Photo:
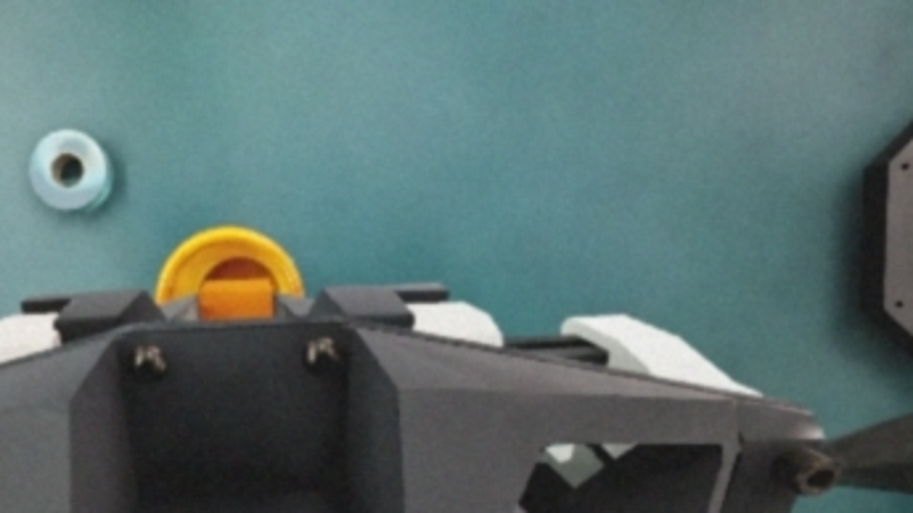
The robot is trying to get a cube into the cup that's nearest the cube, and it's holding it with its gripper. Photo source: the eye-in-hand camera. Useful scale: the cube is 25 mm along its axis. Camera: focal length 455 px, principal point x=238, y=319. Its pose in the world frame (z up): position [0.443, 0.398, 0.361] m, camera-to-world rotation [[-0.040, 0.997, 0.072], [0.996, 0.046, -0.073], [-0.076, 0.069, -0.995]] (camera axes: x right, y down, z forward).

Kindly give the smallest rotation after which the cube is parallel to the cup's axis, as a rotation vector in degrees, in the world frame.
[4, -8, 0]
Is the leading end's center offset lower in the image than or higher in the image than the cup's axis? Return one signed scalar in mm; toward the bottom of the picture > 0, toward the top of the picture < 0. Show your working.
Leading end at x=238, y=311, cup at x=228, y=303
Gap along the axis ≈ 3.6 mm
Pushed straight in, it lands at x=238, y=311
Its miss has a component of 7.1 px toward the bottom of the picture
Scale that way ≈ 2.51 px/mm
Offset = 7.1 / 2.51 = 2.8 mm
So: 2.8
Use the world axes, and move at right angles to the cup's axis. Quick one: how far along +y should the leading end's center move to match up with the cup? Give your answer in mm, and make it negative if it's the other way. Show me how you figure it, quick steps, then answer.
Move right ≈ -4.2 mm, along [-0.04, 1.00, 0.00]
Move toward the bottom of the picture ≈ -2.8 mm, along [1.00, 0.04, 0.00]
y: -4.2 × 1.0 + -2.8 × 0.04 = -4.3 mm
So: -4.3
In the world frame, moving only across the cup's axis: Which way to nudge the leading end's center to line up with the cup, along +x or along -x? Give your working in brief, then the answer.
Move right ≈ -4.2 mm, along [-0.04, 1.00, 0.00]
Move toward the bottom of the picture ≈ -2.8 mm, along [1.00, 0.04, 0.00]
x: -4.2 × -0.04 + -2.8 × 1.0 = -2.6 mm
So: -x
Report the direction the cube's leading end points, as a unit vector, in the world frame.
[-0.14, -0.07, -0.99]
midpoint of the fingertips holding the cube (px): x=237, y=314
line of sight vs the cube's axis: 11°
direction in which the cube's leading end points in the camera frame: [0.02, -0.21, 0.98]
